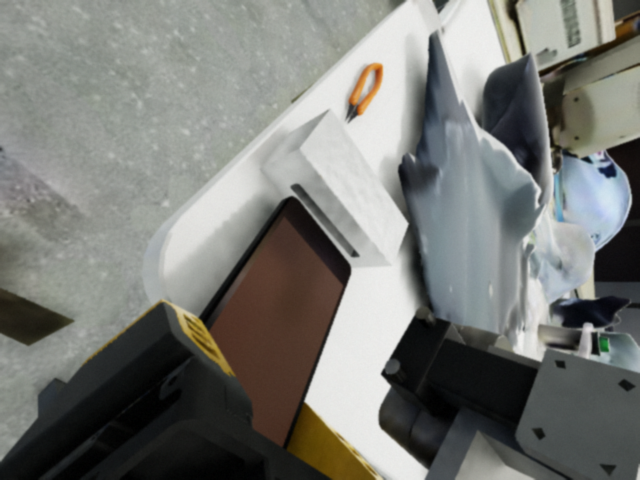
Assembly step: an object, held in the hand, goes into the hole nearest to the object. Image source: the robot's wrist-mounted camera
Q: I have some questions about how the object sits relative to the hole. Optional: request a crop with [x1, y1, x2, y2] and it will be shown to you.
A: [180, 110, 550, 480]
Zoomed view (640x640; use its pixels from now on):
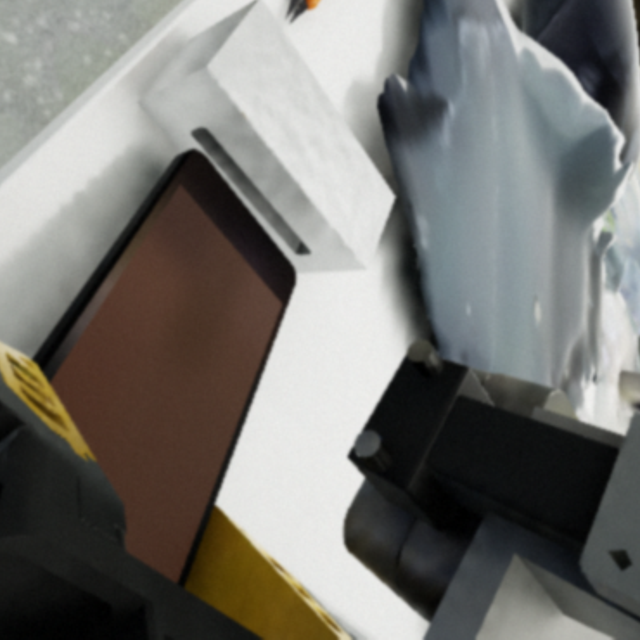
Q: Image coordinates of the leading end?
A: (245, 214)
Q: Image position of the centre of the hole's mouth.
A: (255, 197)
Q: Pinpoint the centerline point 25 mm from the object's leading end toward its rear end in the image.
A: (224, 256)
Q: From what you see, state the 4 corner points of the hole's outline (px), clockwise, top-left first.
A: (188, 131), (204, 125), (313, 254), (296, 255)
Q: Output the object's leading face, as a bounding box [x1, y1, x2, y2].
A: [186, 146, 298, 271]
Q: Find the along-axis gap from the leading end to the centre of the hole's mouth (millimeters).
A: 10.3
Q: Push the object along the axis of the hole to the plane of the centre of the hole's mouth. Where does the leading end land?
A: (255, 196)
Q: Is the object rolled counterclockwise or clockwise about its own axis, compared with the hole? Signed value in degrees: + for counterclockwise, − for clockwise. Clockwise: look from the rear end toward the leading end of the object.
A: 0
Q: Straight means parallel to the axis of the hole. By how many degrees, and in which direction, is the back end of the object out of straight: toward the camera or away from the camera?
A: 9°, toward the camera
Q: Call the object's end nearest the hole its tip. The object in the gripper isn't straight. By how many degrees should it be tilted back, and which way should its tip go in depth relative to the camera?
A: 9°, tip toward the camera
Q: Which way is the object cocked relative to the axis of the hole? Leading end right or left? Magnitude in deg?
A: 2° left
